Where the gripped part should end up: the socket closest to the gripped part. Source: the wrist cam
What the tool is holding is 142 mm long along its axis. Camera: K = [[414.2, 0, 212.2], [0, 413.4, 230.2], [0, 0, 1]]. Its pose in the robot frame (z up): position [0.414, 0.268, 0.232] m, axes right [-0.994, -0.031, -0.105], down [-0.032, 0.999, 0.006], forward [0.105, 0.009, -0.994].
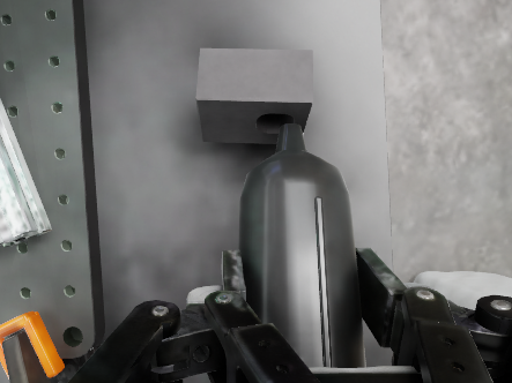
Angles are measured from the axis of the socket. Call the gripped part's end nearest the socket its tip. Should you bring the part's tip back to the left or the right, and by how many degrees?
The right, 2°
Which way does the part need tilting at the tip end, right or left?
Right
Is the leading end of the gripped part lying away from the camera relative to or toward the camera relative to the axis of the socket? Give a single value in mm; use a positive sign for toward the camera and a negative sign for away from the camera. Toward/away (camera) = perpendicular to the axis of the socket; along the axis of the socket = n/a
2.0
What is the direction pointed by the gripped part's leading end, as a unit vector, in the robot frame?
[0.03, -0.95, -0.30]
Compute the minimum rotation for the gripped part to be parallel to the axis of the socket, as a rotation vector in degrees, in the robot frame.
[0, 1, -2]
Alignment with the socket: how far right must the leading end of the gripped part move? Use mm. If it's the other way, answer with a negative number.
-6.7
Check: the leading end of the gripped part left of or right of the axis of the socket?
right
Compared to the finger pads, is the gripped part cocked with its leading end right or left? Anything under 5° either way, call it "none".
none
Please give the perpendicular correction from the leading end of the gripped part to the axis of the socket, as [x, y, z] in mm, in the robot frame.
[6.6, 0.7, -2.3]
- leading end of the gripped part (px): [289, 128]
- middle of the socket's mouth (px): [275, 124]
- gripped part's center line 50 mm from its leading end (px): [293, 234]
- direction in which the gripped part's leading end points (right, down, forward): [0.03, -0.96, 0.29]
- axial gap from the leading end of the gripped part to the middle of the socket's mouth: 4.0 mm
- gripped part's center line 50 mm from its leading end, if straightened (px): [289, 234]
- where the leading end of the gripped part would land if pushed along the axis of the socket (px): [290, 121]
